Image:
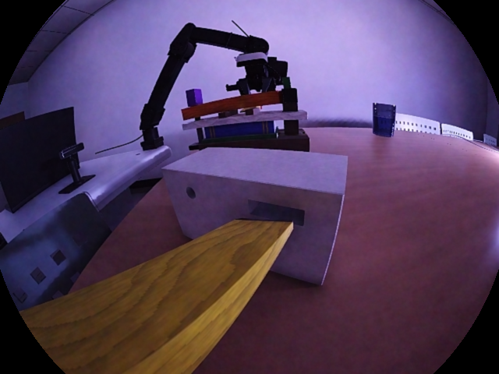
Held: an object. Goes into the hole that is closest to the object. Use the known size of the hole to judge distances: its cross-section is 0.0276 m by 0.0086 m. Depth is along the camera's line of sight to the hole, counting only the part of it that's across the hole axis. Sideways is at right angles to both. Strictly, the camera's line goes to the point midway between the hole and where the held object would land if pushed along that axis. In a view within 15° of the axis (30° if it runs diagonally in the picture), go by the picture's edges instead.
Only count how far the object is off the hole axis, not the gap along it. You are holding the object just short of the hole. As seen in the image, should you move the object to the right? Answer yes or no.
Yes
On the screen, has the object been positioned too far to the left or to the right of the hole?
It has been positioned too far to the left.
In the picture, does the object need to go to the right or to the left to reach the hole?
It needs to go to the right.
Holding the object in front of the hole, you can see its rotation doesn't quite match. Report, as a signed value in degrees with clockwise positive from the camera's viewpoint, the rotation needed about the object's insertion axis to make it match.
+10 degrees
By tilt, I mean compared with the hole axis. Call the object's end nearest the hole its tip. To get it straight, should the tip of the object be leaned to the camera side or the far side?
Lean it 15° to the camera side.
